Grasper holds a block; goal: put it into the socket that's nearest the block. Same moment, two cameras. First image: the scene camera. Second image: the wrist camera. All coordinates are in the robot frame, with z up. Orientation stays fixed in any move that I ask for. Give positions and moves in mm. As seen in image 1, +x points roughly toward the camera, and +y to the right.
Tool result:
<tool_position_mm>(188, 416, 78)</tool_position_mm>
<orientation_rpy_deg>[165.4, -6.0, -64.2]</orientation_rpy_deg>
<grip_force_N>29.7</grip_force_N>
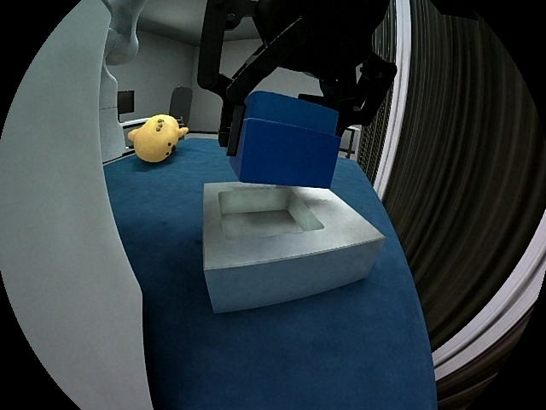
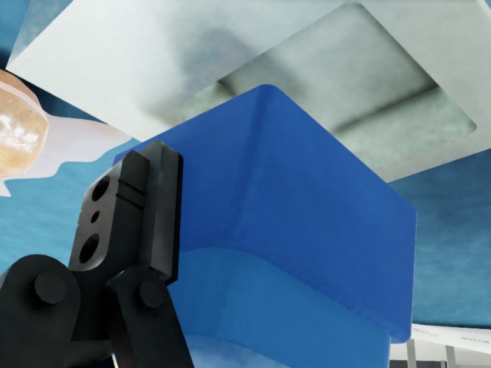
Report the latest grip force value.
29.7 N
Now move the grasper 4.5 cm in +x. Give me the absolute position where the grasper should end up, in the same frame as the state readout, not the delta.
(233, 416, 78)
